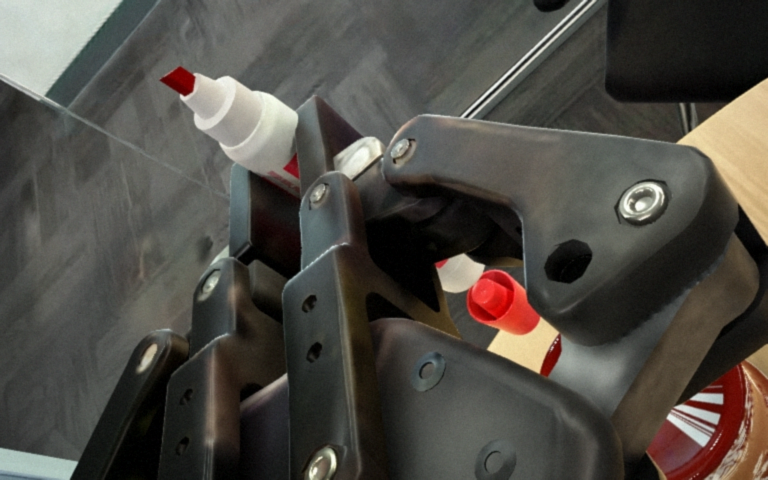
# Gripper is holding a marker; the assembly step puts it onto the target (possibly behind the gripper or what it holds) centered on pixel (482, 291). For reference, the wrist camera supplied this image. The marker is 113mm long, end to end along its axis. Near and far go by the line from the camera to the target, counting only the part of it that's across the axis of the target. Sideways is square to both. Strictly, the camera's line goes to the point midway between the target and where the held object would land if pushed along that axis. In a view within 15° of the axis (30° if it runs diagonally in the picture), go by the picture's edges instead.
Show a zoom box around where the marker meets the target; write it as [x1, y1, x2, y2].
[410, 210, 520, 320]
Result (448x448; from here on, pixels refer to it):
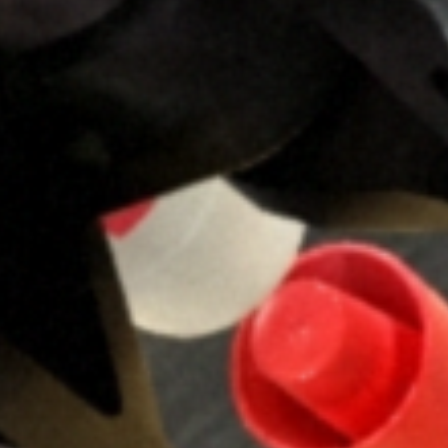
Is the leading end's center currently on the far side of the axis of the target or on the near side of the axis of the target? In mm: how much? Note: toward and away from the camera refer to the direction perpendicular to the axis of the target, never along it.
1.7 mm to the near side
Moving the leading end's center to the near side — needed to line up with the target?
no
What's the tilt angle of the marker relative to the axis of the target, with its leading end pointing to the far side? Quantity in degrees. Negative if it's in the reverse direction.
1
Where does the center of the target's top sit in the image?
[294, 330]
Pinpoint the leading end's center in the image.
[205, 227]
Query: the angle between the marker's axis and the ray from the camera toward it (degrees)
38
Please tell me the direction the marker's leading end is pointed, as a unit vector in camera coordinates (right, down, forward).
[0.60, 0.37, 0.71]
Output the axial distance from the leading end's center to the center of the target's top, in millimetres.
18.7
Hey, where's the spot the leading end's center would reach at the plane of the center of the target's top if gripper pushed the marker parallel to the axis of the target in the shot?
[329, 307]
